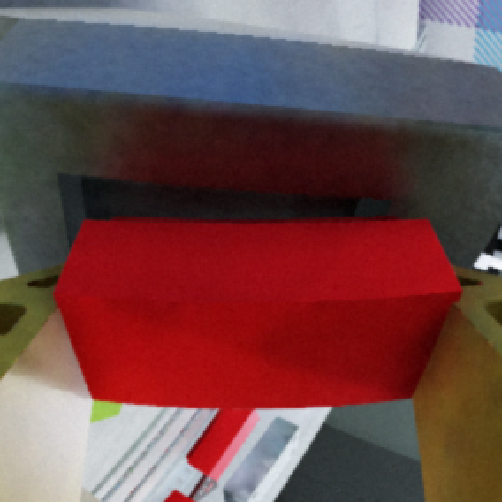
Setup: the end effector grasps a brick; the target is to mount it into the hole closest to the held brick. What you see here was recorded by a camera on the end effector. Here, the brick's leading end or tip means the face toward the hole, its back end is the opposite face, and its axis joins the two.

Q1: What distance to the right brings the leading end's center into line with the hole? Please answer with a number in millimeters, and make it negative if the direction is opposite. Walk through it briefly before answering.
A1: Leading end at (255, 269), hole at (219, 246)
Gap along the axis ≈ 4.0 mm
Pushed straight in, it lands at (254, 254)
Its miss has a component of 34.7 px to the right
Scale that way ≈ 4.84 px/mm
Offset = 34.7 / 4.84 = 7.2 mm
Answer: -7.2
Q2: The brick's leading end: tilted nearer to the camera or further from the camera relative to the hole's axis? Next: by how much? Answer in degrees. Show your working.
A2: Leading end at (255, 269)
20 mm back along its center line: (257, 345)
If it were straight, that would be at (258, 355)
The difference has a component of 8.0 px nearer to the camera
At about 2.6 px/mm, that's 8.0 / 2.6 = 3.1 mm
Its back end leans asin(3.1 / 20) = 9° that way, so its leading end points further from the camera
Answer: further, 9°
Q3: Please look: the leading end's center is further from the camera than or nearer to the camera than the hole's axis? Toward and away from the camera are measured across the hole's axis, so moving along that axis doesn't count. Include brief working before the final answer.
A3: Leading end at (255, 269), hole at (219, 246)
Gap along the axis ≈ 4.0 mm
Pushed straight in, it lands at (254, 254)
Its miss has a component of 8.5 px further from the camera
Scale that way ≈ 3.06 px/mm
Offset = 8.5 / 3.06 = 2.8 mm
Answer: further
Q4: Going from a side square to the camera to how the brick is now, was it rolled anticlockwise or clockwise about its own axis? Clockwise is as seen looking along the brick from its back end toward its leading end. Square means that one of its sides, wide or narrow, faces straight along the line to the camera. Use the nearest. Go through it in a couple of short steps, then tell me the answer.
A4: Across its leading end, its midline runs from (113, 265) to (394, 264)
Square to the camera, that would run from (114, 270) to (395, 259)
So it's rolled about 3° clockwise
Answer: clockwise
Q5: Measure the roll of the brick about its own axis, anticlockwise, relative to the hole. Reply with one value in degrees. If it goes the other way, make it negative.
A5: 7
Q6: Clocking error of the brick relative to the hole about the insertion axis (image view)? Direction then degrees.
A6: CCW 7 deg
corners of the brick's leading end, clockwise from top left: (104, 214), (406, 213), (382, 306), (122, 307)
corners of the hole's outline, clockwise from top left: (56, 172), (392, 199), (348, 295), (74, 275)
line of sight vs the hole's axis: 50°
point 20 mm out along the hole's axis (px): (218, 329)
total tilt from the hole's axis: 9°
